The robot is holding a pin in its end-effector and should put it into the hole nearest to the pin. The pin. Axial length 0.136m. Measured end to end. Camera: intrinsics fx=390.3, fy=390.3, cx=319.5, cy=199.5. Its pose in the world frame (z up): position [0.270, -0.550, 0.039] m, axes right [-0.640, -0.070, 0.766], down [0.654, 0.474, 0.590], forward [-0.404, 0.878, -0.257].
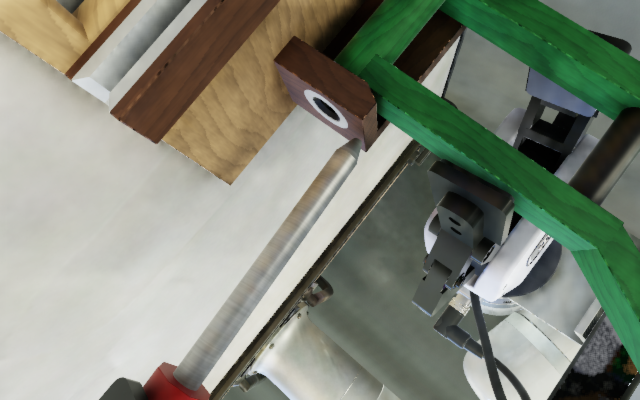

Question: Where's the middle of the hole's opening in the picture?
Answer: x=326, y=109

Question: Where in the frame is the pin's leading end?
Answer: x=358, y=140

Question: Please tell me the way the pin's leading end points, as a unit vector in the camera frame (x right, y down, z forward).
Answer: [0.56, -0.79, 0.24]

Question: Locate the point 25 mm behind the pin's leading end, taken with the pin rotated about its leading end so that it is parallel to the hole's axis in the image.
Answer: x=314, y=194

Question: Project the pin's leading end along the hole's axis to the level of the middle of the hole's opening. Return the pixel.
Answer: x=363, y=134

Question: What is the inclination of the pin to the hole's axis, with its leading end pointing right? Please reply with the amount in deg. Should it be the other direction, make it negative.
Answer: -3

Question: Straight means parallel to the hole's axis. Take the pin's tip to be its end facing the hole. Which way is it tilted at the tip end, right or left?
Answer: left

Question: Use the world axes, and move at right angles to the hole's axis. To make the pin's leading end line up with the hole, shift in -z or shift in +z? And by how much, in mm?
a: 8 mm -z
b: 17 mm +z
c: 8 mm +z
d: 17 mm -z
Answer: d

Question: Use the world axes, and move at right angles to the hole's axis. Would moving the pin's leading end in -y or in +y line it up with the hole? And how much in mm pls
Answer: 0 mm

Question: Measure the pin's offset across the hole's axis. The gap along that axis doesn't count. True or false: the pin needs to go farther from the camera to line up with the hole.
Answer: True

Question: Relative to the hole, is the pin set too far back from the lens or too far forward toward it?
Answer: Too far forward toward the lens, 6 mm.

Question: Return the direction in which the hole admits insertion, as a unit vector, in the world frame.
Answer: [-0.94, -0.35, 0.01]

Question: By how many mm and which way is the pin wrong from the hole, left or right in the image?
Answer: 16 mm right

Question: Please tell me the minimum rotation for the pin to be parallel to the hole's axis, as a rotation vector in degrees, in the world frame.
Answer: [-2, 6, 9]

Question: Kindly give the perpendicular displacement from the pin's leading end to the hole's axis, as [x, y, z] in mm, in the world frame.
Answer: [-0.3, 0.2, -17.5]

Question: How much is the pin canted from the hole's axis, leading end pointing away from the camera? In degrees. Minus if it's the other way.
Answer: 11

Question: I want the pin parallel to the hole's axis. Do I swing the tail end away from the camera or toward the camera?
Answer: Away
